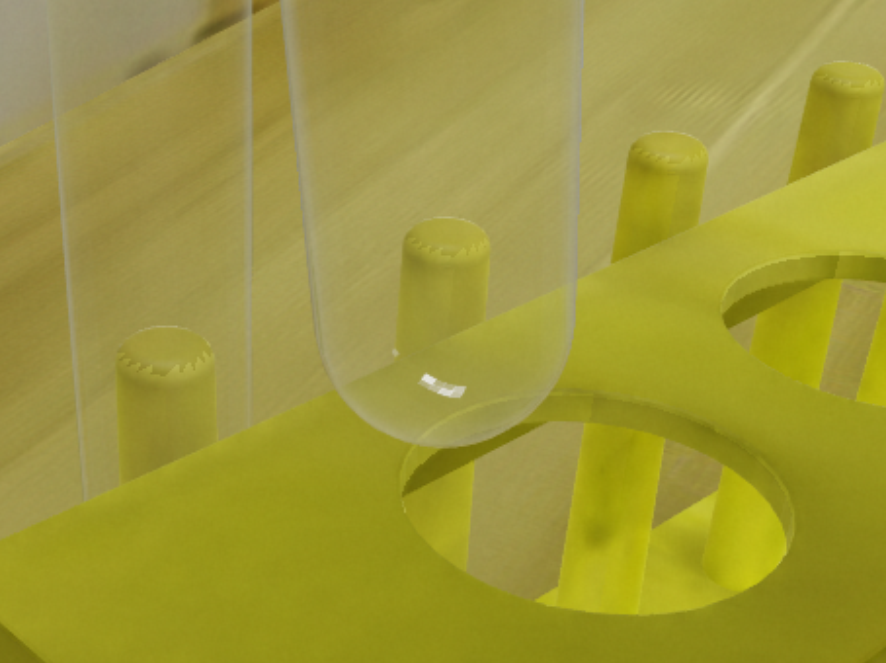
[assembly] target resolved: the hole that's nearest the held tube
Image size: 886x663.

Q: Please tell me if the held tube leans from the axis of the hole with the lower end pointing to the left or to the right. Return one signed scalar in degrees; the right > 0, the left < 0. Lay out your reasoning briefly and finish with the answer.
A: Lower end at [447, 420]
20 mm back along its center line: [435, 105]
If it were straight, that would be at [471, 86]
The difference has a component of 31.6 px to the left
At about 19.78 px/mm, that's 31.6 / 19.78 = 1.6 mm
Its top leans asin(1.6 / 20) = 5° that way, so its lower end points to the right
=> 5
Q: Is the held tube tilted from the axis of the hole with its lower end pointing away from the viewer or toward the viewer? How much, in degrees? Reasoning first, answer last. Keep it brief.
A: If it were straight, the held tube would be seen about 59° from end-on
It's seen about 52° from end-on
Its top leans 59 - 52 = 7° toward the viewer, so its lower end points away from the viewer
=> Away, 7°
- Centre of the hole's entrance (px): [593, 492]
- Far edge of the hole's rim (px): [597, 395]
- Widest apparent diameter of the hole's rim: 394 px
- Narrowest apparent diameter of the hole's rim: 214 px
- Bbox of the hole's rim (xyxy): [401, 395, 792, 612]
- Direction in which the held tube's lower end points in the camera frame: [0.10, 0.75, 0.65]
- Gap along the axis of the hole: 4.6 mm
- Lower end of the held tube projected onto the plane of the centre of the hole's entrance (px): [442, 485]
